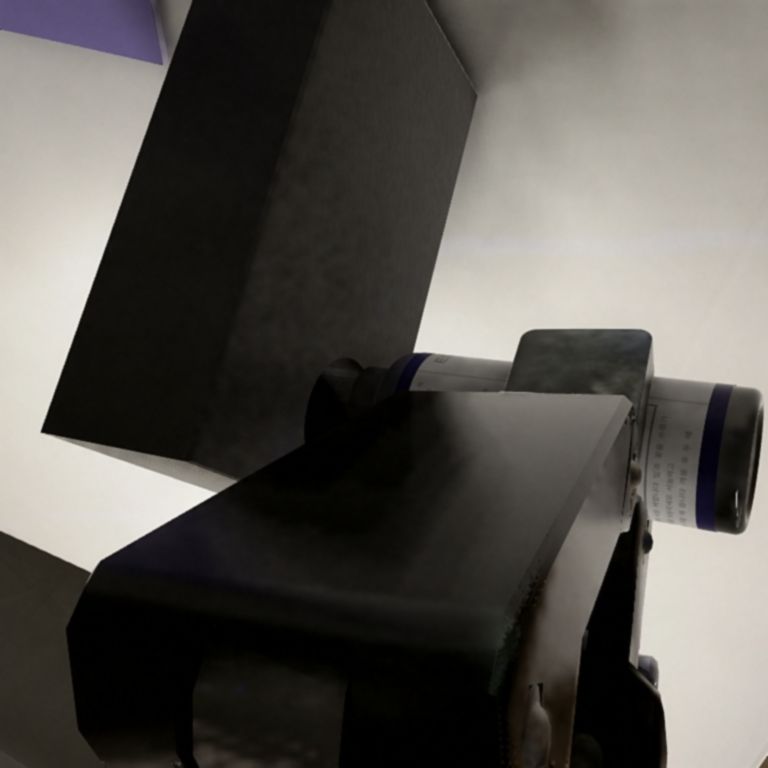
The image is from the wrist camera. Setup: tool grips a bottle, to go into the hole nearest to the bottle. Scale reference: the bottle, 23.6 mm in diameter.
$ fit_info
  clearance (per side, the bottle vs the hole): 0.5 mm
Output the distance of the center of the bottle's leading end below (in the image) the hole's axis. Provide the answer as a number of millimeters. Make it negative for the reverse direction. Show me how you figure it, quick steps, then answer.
Leading end at x=368, y=407, hole at x=340, y=419
Gap along the axis ≈ 4.8 mm
Pushed straight in, it lands at x=347, y=404
Its miss has a component of 16.5 px toward the top of the picture
Scale that way ≈ 5.05 px/mm
Offset = 16.5 / 5.05 = 3.3 mm
Answer: -3.3
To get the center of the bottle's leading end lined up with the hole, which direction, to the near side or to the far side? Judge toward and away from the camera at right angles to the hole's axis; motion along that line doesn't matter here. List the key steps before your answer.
Leading end at x=368, y=407, hole at x=340, y=419
Gap along the axis ≈ 4.8 mm
Pushed straight in, it lands at x=347, y=404
Its miss has a component of 4.4 px to the far side
Scale that way ≈ 2.65 px/mm
Offset = 4.4 / 2.65 = 1.7 mm
Answer: Near side
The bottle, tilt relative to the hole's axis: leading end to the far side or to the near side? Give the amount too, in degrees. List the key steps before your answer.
Leading end at x=368, y=407
50 mm back along its center line: x=626, y=443
If it were straight, that would be at x=624, y=442
The difference has a component of 1.6 px to the far side
At about 1.37 px/mm, that's 1.6 / 1.37 = 1.2 mm
Its back end leans asin(1.2 / 50) = 1° that way, so its leading end points to the near side
Answer: 1° to the near side
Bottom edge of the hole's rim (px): x=331, y=482
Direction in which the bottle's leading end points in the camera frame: [-0.88, -0.11, 0.47]
